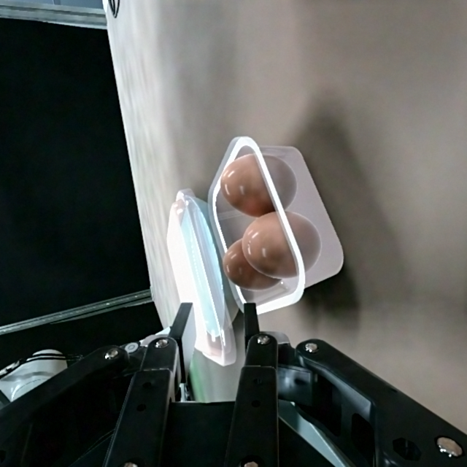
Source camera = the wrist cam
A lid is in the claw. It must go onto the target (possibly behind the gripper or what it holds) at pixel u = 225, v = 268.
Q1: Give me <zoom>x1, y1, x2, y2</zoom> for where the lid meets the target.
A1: <zoom>80, 120, 350, 390</zoom>
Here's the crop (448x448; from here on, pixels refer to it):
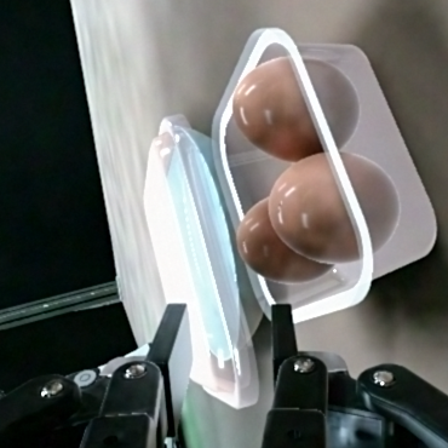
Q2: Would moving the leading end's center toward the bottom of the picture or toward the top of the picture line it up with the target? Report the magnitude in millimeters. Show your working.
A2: Leading end at x=199, y=264, target at x=240, y=246
Gap along the axis ≈ 17.7 mm
Pushed straight on, it lands at x=239, y=253
Its miss has a component of 7.0 px toward the bottom of the picture
Scale that way ≈ 2.41 px/mm
Offset = 7.0 / 2.41 = 2.9 mm
So: Up, 2.9 mm
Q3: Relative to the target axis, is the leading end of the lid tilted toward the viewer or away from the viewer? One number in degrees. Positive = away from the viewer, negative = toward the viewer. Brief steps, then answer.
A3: If it were straight, the lid would be seen about 76° from end-on
It's seen about 80° from end-on
Its back end leans 80 - 76 = 4° away from the viewer, so its leading end points toward the viewer
So: -4
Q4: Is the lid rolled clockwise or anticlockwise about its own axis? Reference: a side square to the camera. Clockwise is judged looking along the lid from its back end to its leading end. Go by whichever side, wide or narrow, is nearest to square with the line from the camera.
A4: Anticlockwise
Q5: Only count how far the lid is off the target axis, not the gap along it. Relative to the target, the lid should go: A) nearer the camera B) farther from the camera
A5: A
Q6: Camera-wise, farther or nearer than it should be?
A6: Farther
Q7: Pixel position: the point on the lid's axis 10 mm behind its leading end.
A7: x=175, y=270
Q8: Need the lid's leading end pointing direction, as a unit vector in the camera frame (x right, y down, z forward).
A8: [0.93, -0.20, 0.32]
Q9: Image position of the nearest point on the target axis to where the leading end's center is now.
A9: x=199, y=256
